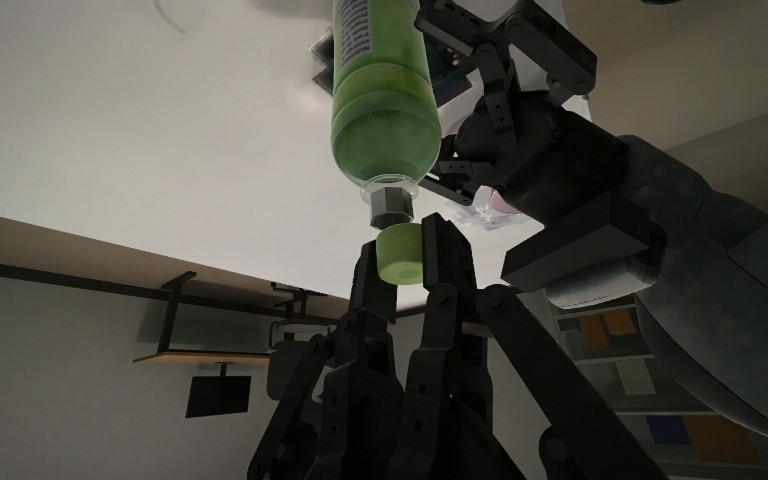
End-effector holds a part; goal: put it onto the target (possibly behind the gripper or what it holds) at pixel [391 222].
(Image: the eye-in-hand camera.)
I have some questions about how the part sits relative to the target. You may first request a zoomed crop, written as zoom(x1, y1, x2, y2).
zoom(290, 140, 460, 310)
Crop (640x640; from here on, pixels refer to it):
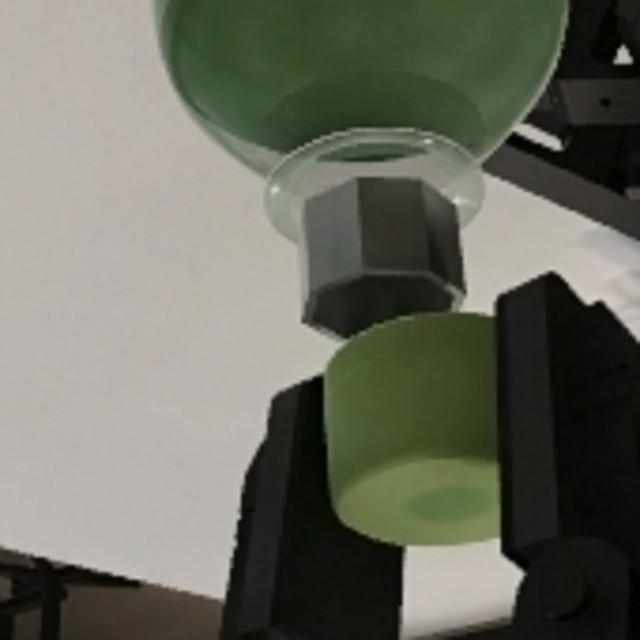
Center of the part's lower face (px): [438, 374]
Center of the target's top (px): [383, 309]
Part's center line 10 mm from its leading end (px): [444, 445]
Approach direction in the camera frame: [-0.05, -0.91, 0.42]
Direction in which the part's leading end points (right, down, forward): [-0.04, -0.86, 0.50]
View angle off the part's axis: 60°
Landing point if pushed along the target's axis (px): [428, 262]
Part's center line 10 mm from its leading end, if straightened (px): [445, 448]

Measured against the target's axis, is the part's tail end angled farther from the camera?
No

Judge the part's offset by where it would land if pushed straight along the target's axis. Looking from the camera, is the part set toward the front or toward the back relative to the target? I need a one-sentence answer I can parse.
It is set toward the front.

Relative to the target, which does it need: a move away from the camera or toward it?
away

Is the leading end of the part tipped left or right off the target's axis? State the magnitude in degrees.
0°

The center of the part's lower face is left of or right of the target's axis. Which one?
Right

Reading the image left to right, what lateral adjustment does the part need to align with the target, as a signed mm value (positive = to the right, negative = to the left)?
-6.7 mm
